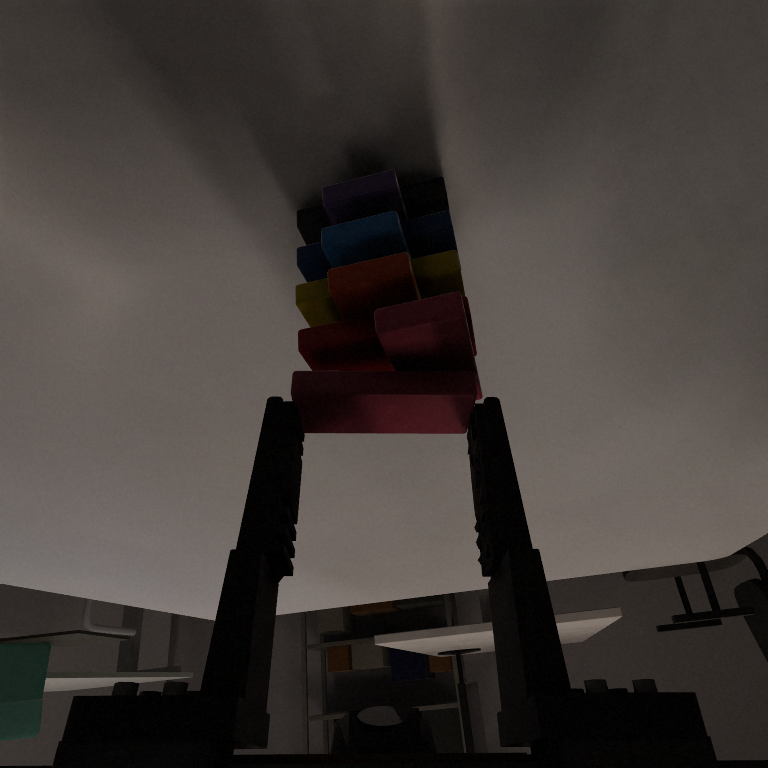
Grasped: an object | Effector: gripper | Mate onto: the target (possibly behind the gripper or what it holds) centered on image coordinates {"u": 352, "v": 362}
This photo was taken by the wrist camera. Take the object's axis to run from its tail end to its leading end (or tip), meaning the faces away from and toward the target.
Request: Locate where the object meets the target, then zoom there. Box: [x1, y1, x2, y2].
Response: [240, 210, 540, 510]
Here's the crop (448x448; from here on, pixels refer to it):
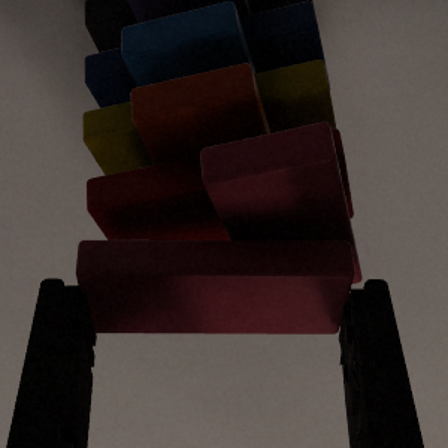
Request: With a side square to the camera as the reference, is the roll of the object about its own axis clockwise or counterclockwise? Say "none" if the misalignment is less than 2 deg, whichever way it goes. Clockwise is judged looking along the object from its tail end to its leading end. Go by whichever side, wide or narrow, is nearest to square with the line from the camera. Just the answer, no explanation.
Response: none
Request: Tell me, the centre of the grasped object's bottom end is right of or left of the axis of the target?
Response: Right
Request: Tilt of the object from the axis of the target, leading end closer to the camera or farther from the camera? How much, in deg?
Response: 5.2 deg farther
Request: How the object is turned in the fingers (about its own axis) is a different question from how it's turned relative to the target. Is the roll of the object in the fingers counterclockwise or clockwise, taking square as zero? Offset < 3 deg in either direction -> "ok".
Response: ok
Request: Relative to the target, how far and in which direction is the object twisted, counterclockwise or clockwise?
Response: It's twisted 13.8° clockwise.
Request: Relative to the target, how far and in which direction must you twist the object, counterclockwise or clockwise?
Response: Twist it 13.8° counterclockwise.
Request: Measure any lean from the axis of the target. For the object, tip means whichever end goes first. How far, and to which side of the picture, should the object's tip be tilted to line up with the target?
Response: 4.6° to the left
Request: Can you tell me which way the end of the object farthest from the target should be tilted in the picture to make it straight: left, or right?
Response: Right
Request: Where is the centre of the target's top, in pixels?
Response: (167, 227)
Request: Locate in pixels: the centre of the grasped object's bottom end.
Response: (214, 271)
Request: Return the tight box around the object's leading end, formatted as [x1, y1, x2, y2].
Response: [77, 237, 352, 302]
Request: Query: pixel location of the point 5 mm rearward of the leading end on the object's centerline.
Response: (214, 297)
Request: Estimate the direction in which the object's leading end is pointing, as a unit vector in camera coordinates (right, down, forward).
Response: [-0.01, -0.84, 0.55]
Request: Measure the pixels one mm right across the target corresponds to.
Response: 5.8
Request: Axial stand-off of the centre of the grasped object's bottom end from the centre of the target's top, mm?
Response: 10 mm
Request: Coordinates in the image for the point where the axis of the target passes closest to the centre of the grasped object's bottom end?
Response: (171, 277)
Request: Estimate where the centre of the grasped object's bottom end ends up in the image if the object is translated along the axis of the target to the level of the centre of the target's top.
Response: (209, 221)
